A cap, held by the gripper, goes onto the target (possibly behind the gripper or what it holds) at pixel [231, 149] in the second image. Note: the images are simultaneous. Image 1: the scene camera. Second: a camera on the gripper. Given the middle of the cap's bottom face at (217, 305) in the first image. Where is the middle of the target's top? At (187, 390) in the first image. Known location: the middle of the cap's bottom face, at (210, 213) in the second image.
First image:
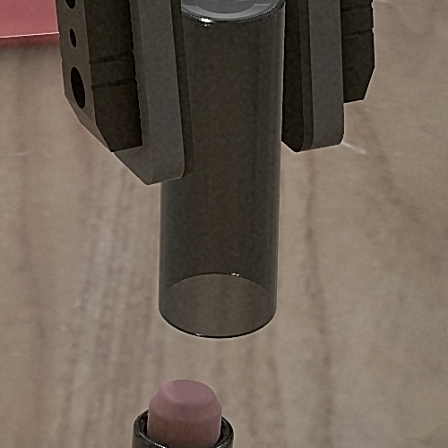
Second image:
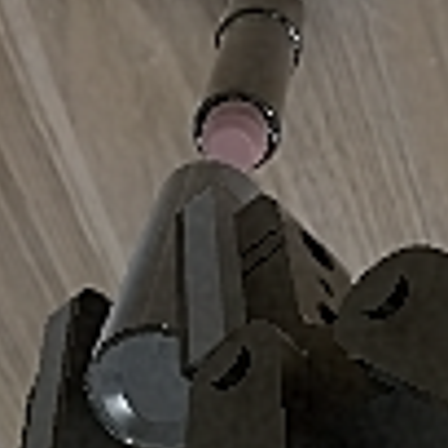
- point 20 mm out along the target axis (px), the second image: (217, 206)
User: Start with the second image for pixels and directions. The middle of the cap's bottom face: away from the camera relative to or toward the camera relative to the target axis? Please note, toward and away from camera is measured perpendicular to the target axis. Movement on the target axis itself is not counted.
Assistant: away
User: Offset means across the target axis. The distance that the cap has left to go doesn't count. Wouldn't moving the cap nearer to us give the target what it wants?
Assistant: Yes
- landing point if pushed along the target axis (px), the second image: (220, 176)
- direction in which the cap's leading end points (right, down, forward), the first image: [0.00, 0.84, 0.54]
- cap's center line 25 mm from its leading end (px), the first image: (220, 170)
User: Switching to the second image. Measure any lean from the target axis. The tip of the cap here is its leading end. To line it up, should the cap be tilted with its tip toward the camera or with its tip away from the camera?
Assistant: Tilt it 7.2° with its tip toward the camera.
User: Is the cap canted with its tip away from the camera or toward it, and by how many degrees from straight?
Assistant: Tip away from the camera, 7.2°
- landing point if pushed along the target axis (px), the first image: (210, 378)
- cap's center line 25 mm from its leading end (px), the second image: (192, 280)
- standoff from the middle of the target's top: 13.1 mm
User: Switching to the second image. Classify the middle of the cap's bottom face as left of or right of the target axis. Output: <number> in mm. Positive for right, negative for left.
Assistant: -0.7
